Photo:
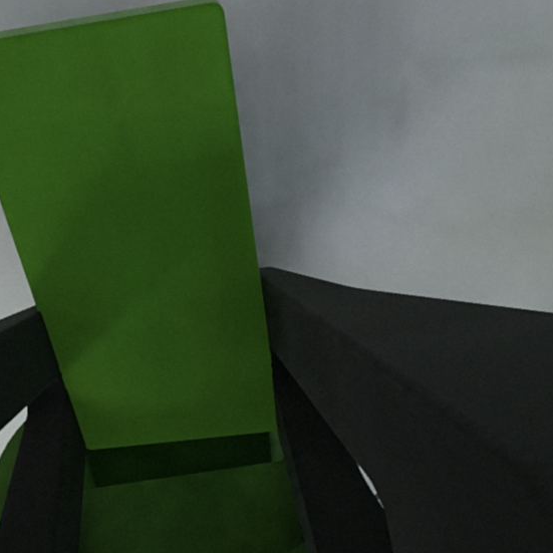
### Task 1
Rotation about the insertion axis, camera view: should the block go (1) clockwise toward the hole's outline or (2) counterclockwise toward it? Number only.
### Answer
2
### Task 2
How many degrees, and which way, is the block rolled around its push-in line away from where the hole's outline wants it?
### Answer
3° clockwise.
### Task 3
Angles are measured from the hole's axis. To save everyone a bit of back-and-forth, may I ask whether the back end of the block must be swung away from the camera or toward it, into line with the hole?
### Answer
Away
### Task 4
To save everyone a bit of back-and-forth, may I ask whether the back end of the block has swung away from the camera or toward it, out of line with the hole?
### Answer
Toward
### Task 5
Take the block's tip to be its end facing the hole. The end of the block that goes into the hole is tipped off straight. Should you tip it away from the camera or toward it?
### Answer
toward
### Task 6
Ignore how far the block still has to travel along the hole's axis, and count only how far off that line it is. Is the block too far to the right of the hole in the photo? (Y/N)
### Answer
Y
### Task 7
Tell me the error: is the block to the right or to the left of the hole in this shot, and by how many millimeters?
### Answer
To the right, 2.6 millimeters
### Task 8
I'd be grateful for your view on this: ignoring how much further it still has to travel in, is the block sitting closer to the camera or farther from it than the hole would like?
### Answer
closer
